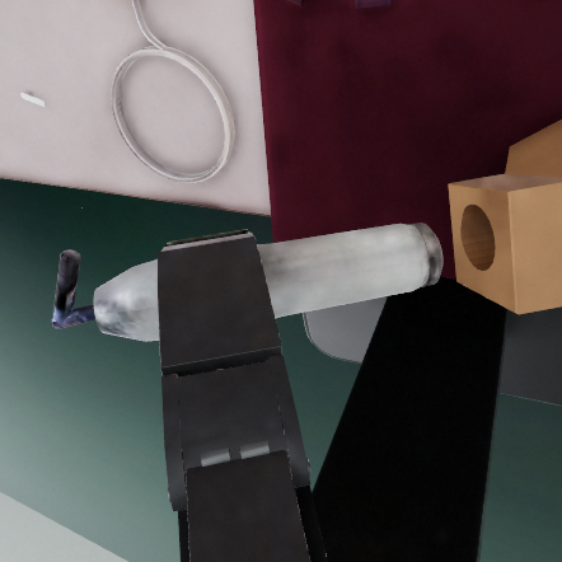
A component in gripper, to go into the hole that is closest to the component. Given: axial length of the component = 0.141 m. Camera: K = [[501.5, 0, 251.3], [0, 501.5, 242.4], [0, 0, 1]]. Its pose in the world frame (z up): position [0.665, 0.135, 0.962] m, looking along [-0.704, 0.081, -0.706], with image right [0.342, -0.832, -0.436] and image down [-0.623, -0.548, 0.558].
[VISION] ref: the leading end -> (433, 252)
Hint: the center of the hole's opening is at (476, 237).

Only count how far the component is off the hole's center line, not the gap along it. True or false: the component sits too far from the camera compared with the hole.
False

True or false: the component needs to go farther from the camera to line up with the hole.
True

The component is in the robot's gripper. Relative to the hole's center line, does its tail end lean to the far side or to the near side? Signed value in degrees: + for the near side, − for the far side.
1

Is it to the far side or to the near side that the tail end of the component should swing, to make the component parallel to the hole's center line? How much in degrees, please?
1 degree to the far side

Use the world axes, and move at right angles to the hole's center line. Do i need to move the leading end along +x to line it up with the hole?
No

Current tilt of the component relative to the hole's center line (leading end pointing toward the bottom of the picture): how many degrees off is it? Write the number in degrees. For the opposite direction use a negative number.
0

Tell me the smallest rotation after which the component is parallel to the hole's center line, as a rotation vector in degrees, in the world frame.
[0, 0, 0]
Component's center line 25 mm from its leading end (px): (367, 263)
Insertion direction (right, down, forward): [0.98, -0.17, 0.04]
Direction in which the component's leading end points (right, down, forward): [0.98, -0.17, 0.05]
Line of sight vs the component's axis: 68 degrees
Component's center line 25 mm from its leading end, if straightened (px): (367, 264)
